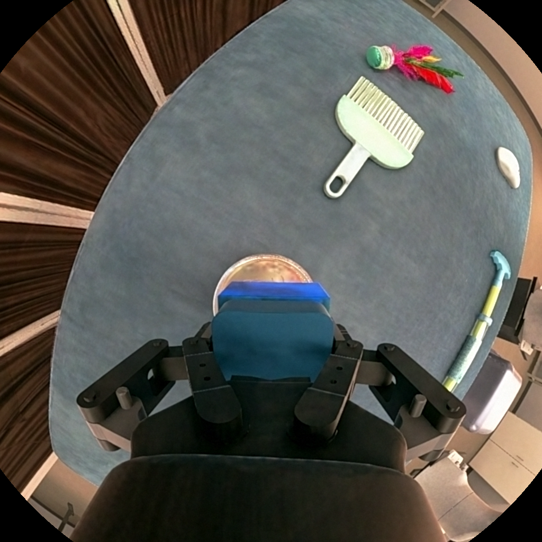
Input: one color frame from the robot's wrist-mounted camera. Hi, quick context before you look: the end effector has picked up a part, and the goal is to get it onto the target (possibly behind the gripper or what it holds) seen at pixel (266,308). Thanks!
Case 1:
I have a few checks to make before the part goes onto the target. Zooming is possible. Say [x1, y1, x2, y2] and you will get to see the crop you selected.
[130, 200, 370, 440]
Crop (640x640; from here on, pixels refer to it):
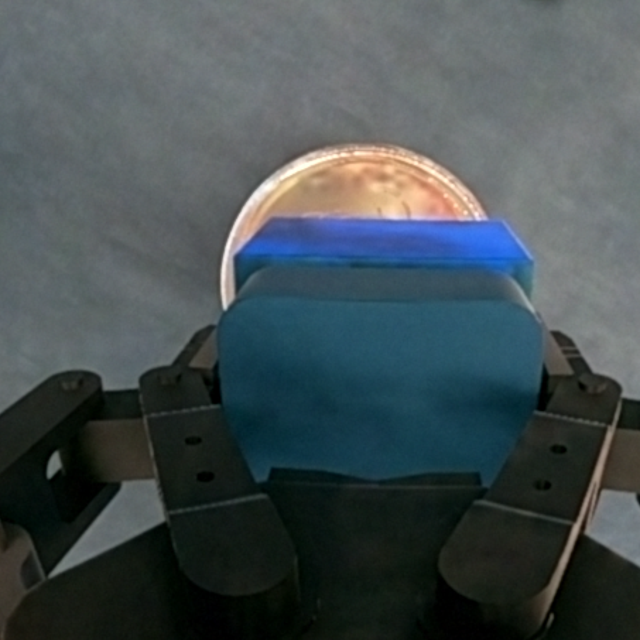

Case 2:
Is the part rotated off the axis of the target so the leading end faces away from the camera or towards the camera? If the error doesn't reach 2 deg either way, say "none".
none

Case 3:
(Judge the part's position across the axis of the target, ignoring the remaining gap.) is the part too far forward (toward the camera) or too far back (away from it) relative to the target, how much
too far back, 9.7 mm

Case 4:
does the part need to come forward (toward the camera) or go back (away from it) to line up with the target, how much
forward, 9.7 mm
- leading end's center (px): (384, 330)
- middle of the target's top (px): (364, 288)
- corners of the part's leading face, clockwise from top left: (268, 216), (505, 220), (489, 427), (277, 422)
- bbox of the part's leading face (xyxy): [268, 216, 505, 427]
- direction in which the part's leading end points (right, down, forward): [0.04, -0.16, 0.99]
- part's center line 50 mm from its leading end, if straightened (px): (415, 410)
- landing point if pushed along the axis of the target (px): (379, 317)
